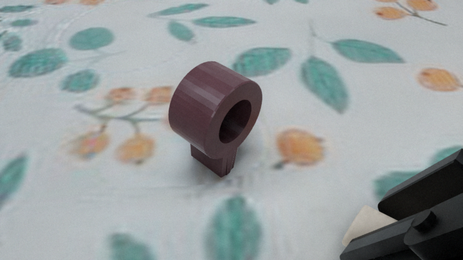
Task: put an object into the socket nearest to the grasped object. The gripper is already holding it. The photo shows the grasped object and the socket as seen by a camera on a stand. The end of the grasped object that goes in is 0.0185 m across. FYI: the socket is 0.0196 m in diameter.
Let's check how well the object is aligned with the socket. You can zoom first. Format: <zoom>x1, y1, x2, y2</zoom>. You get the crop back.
<zoom>210, 30, 440, 260</zoom>
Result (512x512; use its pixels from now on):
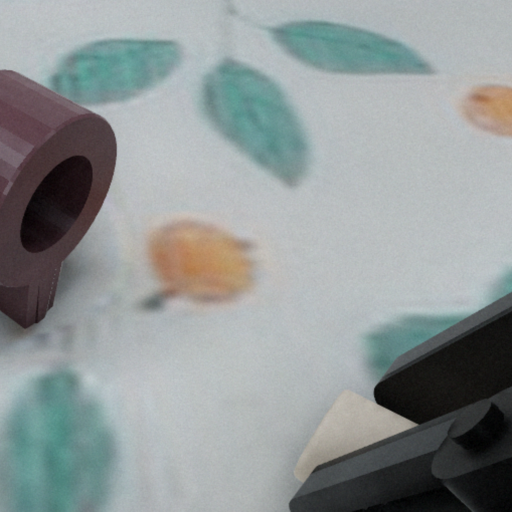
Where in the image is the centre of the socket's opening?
[57, 205]
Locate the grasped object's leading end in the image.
[319, 431]
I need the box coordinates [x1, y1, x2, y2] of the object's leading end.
[291, 387, 345, 474]
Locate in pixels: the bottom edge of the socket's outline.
[28, 251]
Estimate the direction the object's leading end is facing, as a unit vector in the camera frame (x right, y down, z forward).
[-0.75, -0.45, 0.49]
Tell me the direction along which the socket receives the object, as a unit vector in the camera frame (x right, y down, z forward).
[-0.75, -0.48, 0.45]
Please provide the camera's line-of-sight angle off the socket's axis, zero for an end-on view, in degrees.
63 degrees
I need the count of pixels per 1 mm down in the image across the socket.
5.6
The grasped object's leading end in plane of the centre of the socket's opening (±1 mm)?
no
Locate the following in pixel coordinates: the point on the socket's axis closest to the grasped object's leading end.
[347, 384]
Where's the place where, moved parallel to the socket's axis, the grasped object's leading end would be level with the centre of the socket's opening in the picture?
[55, 256]
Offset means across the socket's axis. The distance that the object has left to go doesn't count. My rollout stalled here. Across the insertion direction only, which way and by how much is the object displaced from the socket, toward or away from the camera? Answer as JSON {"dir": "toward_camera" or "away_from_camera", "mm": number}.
{"dir": "away_from_camera", "mm": 10.9}
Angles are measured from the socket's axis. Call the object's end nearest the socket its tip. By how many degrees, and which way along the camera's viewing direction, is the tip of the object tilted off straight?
2° away from the camera
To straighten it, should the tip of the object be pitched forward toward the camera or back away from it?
The tip should be pitched forward toward the camera.
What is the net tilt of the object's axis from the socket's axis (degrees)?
3 degrees
